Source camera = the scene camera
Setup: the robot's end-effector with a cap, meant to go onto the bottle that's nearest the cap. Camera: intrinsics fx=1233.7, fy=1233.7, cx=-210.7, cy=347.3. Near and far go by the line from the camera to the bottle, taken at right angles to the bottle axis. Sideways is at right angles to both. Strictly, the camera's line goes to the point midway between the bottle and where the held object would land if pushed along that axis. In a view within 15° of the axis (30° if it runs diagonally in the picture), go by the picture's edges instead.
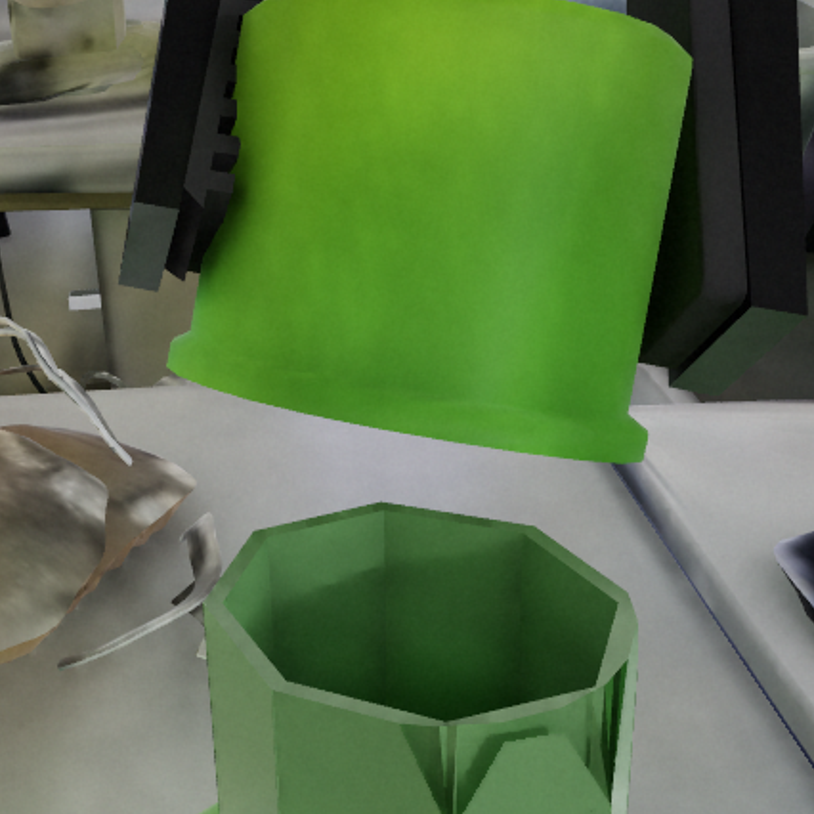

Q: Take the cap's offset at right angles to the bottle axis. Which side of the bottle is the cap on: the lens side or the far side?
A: the far side
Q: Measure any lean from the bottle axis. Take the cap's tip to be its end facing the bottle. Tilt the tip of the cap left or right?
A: Right
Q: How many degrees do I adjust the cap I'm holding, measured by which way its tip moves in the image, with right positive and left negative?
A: 13.7°
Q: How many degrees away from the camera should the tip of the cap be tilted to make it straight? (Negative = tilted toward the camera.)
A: 21.3°
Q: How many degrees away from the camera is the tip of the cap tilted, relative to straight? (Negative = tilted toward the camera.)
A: -21.3°
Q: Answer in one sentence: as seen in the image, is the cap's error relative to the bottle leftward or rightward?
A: Its error is leftward.
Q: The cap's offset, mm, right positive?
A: -1.6 mm
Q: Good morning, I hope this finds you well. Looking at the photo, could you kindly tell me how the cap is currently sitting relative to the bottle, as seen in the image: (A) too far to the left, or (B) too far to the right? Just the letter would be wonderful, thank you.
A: A
